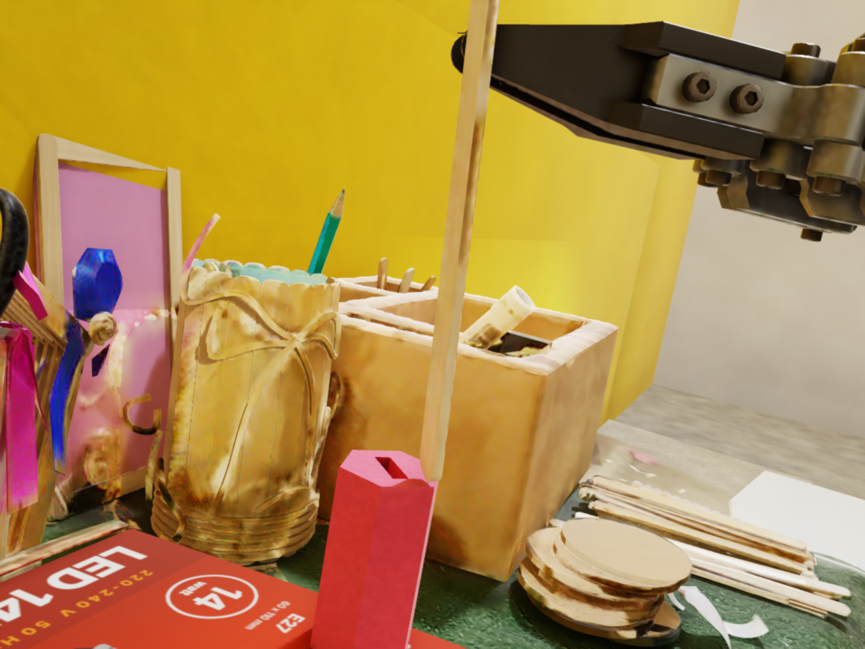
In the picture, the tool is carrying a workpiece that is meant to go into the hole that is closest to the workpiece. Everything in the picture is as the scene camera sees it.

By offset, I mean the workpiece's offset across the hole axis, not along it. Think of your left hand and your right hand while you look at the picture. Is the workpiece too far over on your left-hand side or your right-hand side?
It's too far over on the right-hand side.

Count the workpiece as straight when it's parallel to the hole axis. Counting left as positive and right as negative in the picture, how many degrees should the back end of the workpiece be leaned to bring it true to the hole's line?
-3°

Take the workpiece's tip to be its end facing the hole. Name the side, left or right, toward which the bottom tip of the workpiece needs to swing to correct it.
left

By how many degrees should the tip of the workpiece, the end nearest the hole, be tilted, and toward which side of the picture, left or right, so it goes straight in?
3° to the left

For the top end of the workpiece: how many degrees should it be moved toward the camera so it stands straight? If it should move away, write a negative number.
-5°

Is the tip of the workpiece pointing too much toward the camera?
No

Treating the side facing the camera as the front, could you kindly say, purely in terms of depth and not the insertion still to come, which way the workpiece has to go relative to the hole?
Toward the back

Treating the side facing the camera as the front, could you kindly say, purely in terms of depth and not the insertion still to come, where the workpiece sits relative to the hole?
In front of it

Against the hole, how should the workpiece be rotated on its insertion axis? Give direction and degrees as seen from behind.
Anticlockwise 7°

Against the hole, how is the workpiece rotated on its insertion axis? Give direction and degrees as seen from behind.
Clockwise 7°
